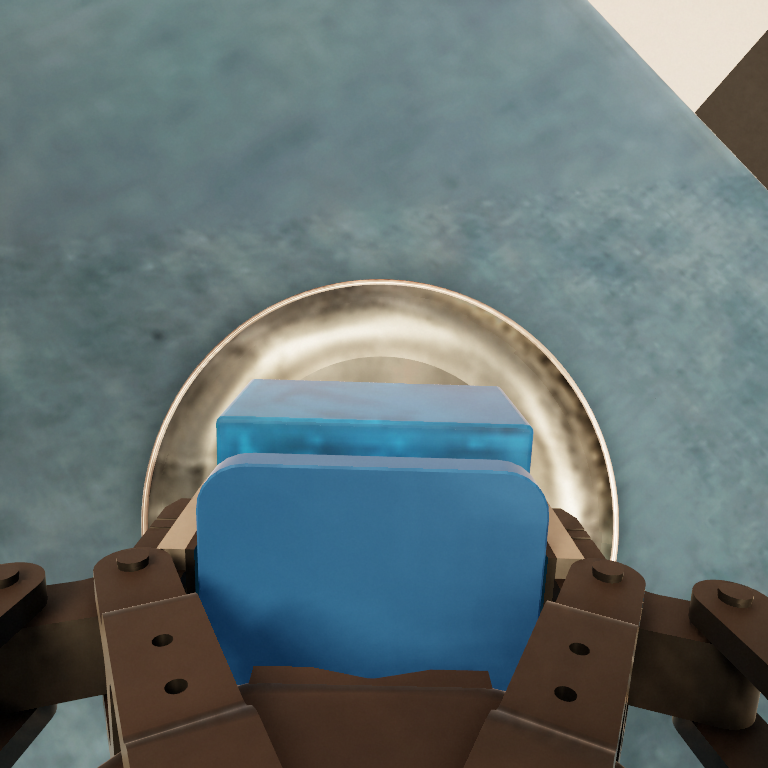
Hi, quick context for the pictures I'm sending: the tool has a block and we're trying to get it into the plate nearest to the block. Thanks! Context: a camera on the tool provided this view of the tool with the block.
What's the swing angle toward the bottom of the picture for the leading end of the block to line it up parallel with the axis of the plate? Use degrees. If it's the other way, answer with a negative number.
26
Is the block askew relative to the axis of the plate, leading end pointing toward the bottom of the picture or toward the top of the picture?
Up
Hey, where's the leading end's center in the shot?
(372, 499)
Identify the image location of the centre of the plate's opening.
(387, 503)
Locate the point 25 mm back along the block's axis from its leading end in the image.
(371, 544)
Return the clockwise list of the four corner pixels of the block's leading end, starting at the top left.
(249, 377), (501, 385), (484, 609), (252, 604)
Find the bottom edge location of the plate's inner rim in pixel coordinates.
(387, 761)
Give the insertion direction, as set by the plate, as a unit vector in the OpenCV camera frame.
[-0.08, 0.22, 0.97]
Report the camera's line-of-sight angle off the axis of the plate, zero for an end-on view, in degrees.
5°
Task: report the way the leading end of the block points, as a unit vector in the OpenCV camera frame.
[-0.01, -0.23, 0.97]
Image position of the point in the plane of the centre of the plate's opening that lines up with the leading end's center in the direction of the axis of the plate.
(368, 501)
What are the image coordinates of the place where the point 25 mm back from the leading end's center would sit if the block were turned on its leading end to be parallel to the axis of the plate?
(379, 494)
